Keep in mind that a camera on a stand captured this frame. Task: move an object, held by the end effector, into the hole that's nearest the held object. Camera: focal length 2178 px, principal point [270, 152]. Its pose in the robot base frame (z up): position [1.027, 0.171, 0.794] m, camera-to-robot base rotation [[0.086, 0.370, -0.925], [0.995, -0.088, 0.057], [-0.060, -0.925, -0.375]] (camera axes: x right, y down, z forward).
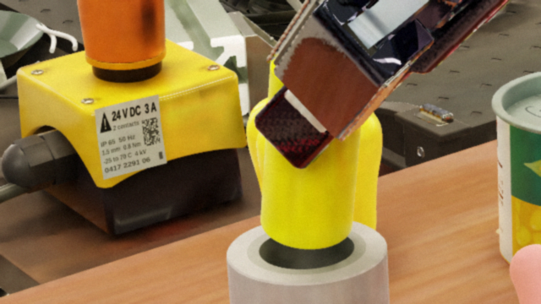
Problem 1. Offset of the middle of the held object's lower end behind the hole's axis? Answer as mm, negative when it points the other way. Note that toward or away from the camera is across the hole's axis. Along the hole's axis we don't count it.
+3.2
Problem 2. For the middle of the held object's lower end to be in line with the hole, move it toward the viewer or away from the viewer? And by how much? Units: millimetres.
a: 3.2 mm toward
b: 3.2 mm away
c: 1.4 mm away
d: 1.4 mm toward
a
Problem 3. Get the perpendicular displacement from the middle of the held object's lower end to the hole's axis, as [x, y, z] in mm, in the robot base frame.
[3.2, -0.7, 0.0]
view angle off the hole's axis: 65°
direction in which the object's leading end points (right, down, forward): [-0.05, 0.83, 0.55]
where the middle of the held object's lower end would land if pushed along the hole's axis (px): [307, 244]
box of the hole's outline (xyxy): [258, 229, 354, 269]
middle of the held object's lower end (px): [306, 222]
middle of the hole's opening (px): [306, 248]
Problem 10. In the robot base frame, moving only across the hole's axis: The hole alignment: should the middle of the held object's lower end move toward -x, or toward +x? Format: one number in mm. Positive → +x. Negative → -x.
+3.2
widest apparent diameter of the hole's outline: 96 px
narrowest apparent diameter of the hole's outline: 40 px
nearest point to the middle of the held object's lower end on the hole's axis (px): [305, 227]
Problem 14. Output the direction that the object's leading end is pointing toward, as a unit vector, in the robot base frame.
[-0.21, -0.09, -0.97]
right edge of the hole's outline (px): [354, 246]
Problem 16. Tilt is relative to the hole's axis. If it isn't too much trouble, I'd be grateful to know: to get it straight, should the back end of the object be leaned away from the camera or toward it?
Away
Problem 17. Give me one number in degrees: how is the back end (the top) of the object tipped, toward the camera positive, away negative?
+11°
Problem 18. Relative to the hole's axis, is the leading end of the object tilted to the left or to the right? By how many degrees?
left, 6°
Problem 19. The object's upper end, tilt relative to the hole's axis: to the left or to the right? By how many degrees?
right, 6°
